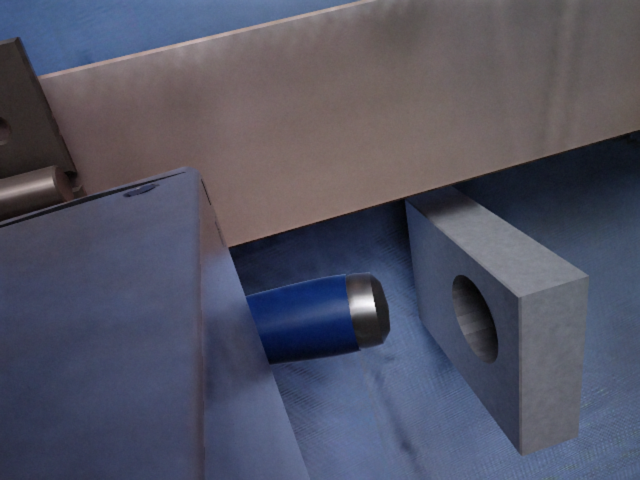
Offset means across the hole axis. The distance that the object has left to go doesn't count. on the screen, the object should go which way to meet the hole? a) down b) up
a

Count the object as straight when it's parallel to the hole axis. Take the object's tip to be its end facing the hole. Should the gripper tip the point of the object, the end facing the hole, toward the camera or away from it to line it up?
Away from it

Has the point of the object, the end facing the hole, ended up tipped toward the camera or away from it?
Toward the camera

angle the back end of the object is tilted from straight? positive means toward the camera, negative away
-13°

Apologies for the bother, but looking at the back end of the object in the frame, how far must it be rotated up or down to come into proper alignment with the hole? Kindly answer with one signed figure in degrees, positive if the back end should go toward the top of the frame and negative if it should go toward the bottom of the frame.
-6°

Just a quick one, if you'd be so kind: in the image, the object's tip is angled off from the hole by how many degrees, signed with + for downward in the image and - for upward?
+6°
